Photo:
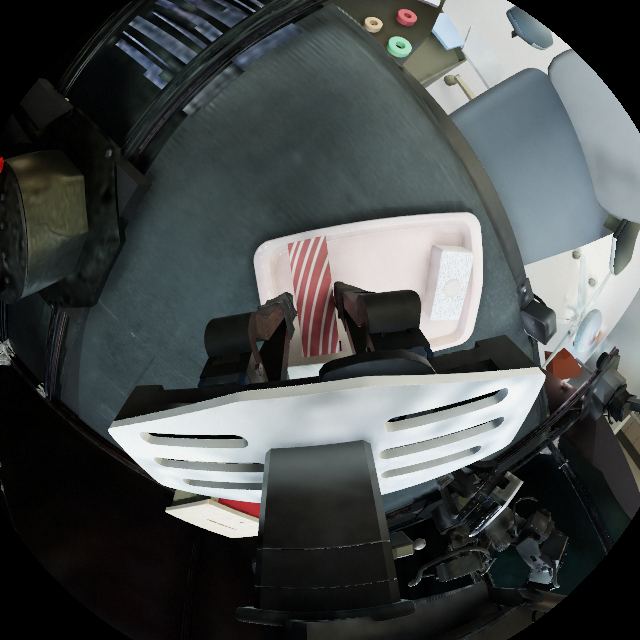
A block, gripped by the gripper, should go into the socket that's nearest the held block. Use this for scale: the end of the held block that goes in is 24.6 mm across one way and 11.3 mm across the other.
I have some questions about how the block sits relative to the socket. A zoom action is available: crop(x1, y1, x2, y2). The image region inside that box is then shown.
crop(220, 210, 410, 400)
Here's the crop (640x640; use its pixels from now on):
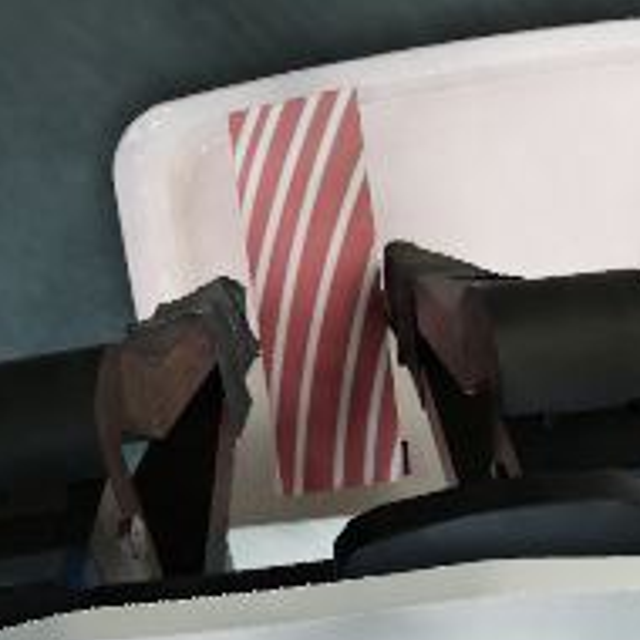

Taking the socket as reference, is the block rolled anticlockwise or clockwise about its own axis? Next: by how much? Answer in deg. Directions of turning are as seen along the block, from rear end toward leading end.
1 degree anticlockwise

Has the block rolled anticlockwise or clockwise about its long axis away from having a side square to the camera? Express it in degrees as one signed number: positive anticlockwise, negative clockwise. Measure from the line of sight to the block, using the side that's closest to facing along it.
-1

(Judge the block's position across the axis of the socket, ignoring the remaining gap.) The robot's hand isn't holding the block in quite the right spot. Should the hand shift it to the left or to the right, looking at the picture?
It should shift it to the right.

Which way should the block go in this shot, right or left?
It should go right.

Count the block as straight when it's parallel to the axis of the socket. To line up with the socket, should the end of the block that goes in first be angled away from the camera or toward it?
away

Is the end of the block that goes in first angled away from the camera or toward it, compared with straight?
toward

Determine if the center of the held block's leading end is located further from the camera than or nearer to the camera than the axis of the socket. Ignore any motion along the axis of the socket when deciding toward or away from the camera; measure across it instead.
nearer

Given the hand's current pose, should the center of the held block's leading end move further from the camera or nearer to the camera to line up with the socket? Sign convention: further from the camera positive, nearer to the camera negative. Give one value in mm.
14.3

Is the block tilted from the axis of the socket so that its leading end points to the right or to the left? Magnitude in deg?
1 degree right
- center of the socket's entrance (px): [350, 464]
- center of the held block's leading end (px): [343, 480]
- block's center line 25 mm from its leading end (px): [326, 360]
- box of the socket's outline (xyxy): [289, 440, 414, 489]
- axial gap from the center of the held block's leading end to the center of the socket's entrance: 6.2 mm
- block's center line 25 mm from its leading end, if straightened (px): [329, 373]
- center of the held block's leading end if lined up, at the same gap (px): [347, 441]
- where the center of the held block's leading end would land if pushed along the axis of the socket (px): [347, 504]
